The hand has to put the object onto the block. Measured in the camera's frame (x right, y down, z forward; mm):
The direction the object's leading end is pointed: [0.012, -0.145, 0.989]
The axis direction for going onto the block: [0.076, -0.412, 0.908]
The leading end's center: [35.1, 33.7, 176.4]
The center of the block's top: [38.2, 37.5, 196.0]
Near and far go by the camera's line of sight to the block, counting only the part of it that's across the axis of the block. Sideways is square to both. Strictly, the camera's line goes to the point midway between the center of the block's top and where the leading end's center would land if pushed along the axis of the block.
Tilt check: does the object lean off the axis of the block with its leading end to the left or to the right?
Left
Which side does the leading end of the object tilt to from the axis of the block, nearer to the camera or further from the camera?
Further
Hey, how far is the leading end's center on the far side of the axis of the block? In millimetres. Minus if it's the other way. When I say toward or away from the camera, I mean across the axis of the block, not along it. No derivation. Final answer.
-11.6
